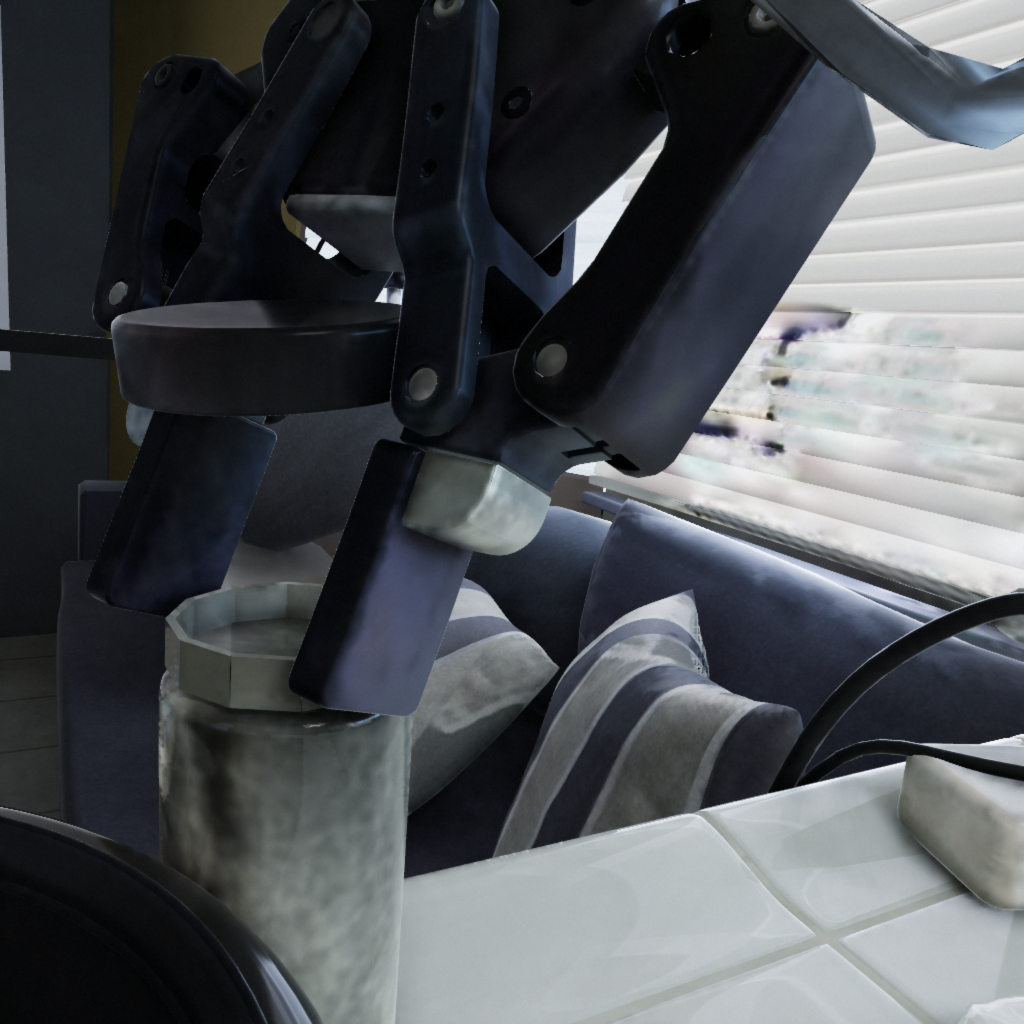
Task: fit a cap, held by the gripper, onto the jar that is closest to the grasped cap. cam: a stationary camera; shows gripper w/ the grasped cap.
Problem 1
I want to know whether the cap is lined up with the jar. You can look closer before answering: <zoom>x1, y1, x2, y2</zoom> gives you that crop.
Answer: <zoom>0, 280, 590, 870</zoom>
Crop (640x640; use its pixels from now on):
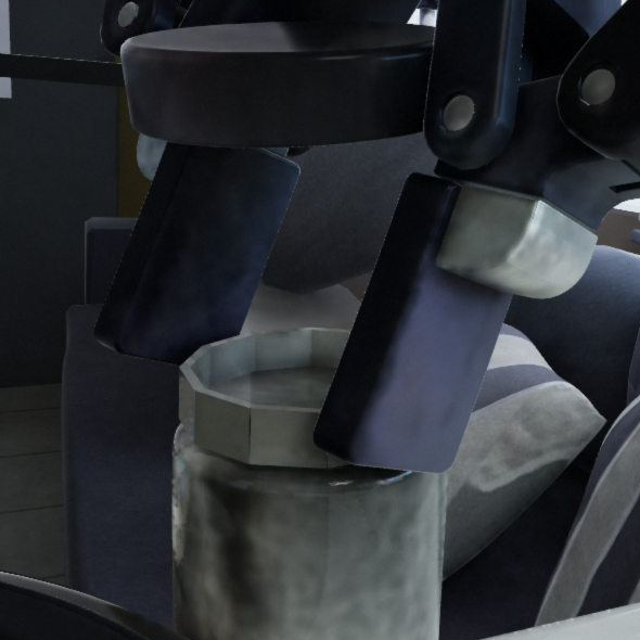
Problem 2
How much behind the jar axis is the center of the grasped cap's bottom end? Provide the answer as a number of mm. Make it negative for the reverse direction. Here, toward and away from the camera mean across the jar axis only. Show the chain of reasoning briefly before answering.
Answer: Bottom at (304, 114), jar at (318, 364)
Gap along the axis ≈ 37.1 mm
Pushed straight on, it lands at (296, 366)
Its miss has a component of 1.8 px toward the viewer
Scale that way ≈ 2.2 px/mm
Offset = 1.8 / 2.2 = 0.8 mm
Answer: -0.8
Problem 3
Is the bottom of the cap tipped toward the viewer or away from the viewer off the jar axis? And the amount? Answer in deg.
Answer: Away, 6°
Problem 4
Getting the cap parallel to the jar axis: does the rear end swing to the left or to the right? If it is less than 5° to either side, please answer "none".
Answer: Right
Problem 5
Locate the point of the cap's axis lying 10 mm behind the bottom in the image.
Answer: (298, 42)
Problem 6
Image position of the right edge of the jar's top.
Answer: (446, 365)
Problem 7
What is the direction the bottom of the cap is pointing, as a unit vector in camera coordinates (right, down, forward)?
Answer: [0.00, 0.95, 0.32]
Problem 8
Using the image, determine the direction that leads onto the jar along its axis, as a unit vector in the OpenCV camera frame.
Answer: [-0.09, 0.98, 0.20]
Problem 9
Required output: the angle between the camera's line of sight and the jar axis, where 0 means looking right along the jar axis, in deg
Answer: 71°
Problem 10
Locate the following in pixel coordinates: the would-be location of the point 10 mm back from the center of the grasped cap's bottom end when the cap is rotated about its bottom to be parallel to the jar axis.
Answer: (307, 42)
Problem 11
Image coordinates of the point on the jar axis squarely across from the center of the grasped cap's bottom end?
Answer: (328, 115)
